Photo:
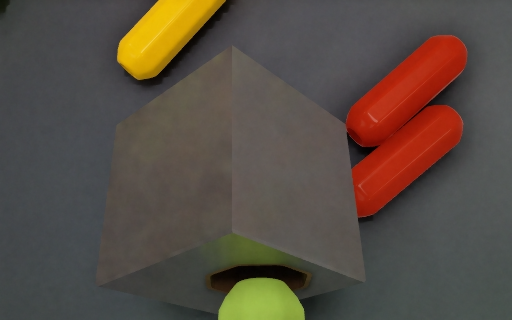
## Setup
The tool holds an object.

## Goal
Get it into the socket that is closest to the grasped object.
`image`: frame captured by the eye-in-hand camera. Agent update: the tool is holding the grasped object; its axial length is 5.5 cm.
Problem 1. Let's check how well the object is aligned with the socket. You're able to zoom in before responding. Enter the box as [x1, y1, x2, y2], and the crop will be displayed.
[160, 140, 340, 320]
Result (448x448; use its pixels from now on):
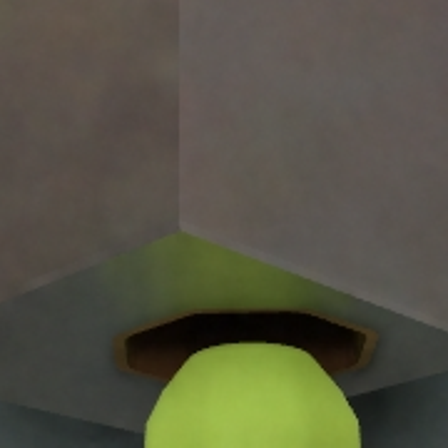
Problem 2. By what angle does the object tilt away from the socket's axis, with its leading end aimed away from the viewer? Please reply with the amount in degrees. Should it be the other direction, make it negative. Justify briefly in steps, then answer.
If it were straight, the object would be seen about 73° from end-on
It's seen about 73° from end-on
Its tail end leans 73 - 73 = 0°
Final answer: 0
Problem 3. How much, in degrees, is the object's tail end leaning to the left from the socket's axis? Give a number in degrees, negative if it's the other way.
+1
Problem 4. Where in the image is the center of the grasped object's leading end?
(250, 360)
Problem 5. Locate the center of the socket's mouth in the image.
(244, 352)
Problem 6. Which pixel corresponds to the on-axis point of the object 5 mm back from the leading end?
(251, 417)
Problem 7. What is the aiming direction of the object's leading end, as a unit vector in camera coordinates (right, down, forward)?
[-0.01, -0.86, 0.51]
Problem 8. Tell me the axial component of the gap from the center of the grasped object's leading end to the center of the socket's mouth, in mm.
1.3 mm
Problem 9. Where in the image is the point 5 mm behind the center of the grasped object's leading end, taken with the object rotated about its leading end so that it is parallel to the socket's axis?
(252, 417)
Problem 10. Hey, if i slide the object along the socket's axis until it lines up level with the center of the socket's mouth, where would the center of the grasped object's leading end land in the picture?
(250, 345)
